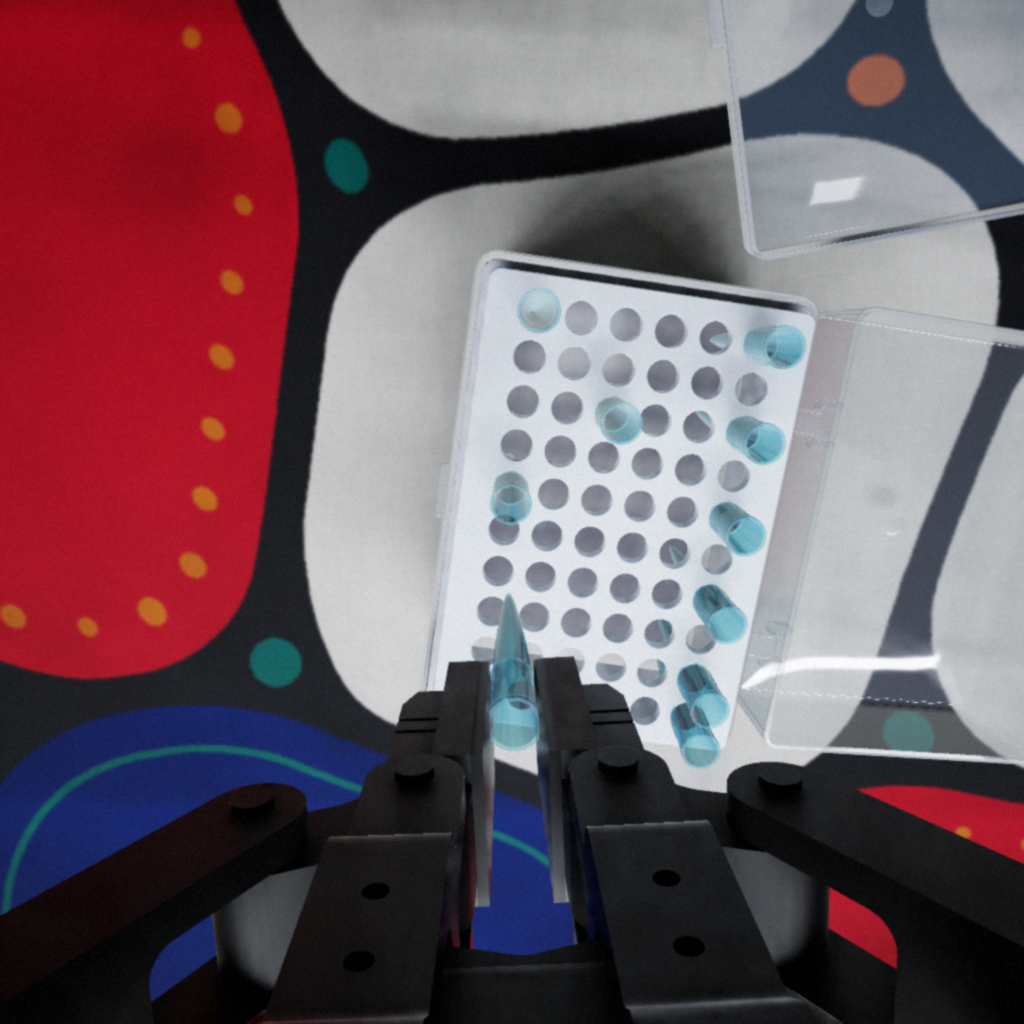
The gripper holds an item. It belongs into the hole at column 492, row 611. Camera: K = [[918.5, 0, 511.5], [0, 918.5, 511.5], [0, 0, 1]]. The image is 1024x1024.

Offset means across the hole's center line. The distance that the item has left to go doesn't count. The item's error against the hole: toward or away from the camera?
Toward

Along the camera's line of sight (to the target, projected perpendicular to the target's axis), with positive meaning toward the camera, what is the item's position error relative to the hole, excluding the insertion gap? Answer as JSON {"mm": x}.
{"mm": 8}

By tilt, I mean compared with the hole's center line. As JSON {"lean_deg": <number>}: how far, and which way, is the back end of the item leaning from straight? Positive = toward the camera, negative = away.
{"lean_deg": 2}

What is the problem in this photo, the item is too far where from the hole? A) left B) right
B
